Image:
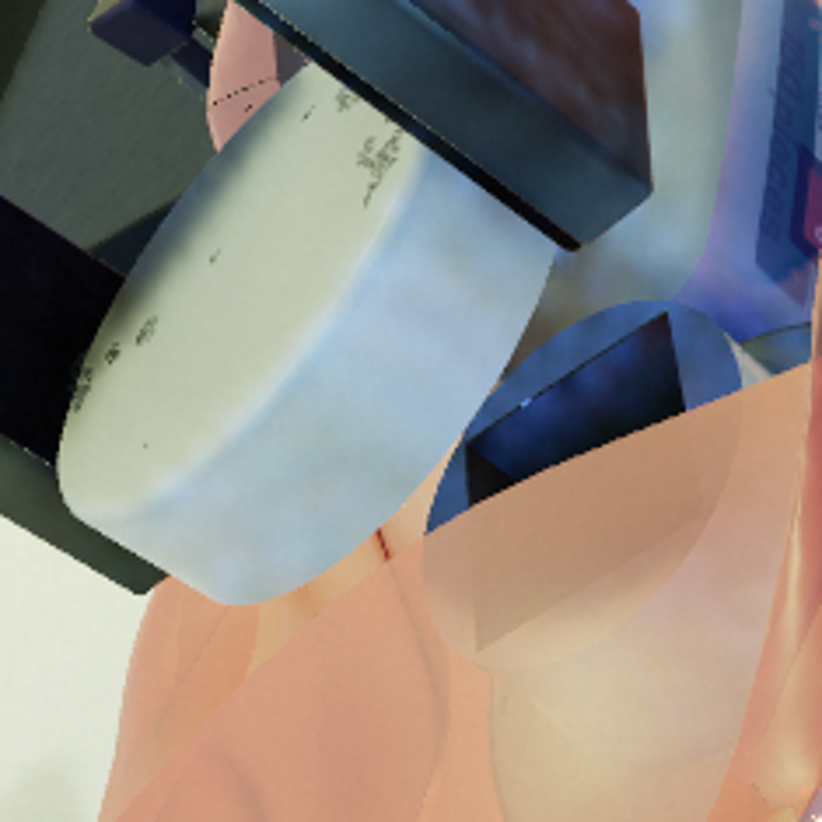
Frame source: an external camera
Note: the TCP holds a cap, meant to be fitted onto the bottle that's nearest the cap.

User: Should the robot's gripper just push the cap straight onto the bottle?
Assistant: Not yet. Swing the cap's tail end 7 degrees to the near side, pivoting on its leading end. Then slide it straight on.
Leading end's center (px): (366, 344)
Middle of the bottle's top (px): (574, 475)
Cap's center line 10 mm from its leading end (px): (253, 265)
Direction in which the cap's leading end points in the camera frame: [0.71, 0.57, 0.41]
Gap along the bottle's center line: 21.4 mm
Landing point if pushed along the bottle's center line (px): (565, 494)
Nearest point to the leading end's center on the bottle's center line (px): (377, 324)
